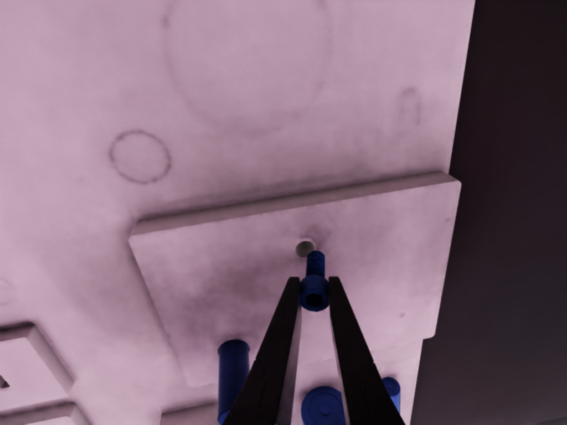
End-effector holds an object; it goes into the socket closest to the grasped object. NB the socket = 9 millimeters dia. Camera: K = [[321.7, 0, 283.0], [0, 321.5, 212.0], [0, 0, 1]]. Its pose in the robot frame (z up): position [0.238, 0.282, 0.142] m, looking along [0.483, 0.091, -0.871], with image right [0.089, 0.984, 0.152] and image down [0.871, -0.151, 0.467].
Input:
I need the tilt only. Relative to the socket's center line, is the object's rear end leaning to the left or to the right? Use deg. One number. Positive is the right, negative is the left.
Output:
-15

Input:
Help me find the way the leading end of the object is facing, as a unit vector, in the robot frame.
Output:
[0.01, 0.26, -0.97]

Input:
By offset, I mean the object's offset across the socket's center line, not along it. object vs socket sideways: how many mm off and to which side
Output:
3.5 mm, right

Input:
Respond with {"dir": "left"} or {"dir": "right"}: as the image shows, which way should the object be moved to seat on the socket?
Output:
{"dir": "left"}

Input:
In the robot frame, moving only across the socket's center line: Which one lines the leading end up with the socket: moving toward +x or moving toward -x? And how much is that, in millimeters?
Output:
-x, 2.8 mm

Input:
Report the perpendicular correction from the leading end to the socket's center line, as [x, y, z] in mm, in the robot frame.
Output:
[-2.8, -4.3, 0.0]

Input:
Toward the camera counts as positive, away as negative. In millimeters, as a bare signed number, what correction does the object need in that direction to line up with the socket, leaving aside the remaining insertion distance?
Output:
3.8

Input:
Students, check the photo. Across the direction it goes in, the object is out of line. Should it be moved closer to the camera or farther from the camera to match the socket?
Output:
Closer

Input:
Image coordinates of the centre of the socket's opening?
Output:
x=305, y=249

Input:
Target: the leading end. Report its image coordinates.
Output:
x=316, y=257

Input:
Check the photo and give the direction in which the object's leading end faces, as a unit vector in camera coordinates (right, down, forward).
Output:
[0.11, -0.48, 0.87]

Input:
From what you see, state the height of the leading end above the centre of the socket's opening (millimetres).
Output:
3.6 mm

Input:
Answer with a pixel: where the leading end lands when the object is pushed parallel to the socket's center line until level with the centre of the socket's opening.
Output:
x=314, y=252

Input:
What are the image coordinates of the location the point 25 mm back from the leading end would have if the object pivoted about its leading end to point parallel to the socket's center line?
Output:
x=331, y=293
